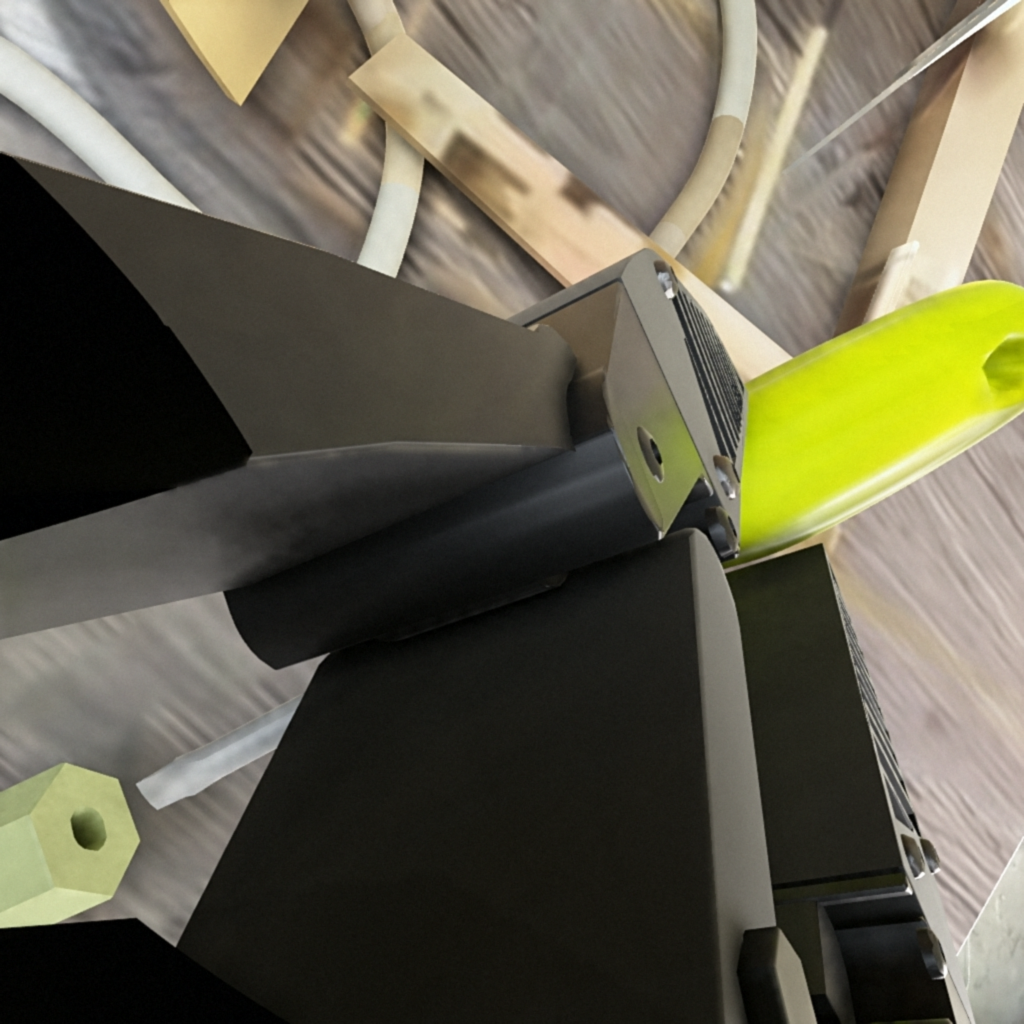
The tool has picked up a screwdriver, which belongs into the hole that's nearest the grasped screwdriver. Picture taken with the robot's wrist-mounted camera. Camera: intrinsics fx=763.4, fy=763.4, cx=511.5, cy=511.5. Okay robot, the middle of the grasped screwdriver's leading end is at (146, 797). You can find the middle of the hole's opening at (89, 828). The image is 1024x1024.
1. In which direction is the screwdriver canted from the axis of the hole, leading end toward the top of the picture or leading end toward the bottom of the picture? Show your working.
Leading end at (146, 797)
50 mm back along its center line: (426, 649)
If it were straight, that would be at (424, 668)
The difference has a component of 18.1 px toward the top of the picture
At about 6.53 px/mm, that's 18.1 / 6.53 = 2.8 mm
Its tail end leans asin(2.8 / 50) = 3° that way, so its leading end points toward the bottom of the picture
Final answer: down
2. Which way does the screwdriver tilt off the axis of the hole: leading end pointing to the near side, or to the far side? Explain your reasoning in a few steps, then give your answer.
If it were straight, the screwdriver would be seen about 53° from end-on
It's seen about 60° from end-on
Its tail end leans 60 - 53 = 7° to the far side, so its leading end points to the near side
Final answer: near side
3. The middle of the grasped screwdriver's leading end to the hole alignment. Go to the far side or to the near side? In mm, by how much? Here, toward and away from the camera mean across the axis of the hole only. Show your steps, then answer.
Leading end at (146, 797), hole at (89, 828)
Gap along the axis ≈ 8.3 mm
Pushed straight in, it lands at (102, 817)
Its miss has a component of 17.0 px to the far side
Scale that way ≈ 4.94 px/mm
Offset = 17.0 / 4.94 = 3.4 mm
Final answer: 3.4 mm to the near side
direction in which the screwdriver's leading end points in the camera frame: [-0.88, 0.47, -0.01]
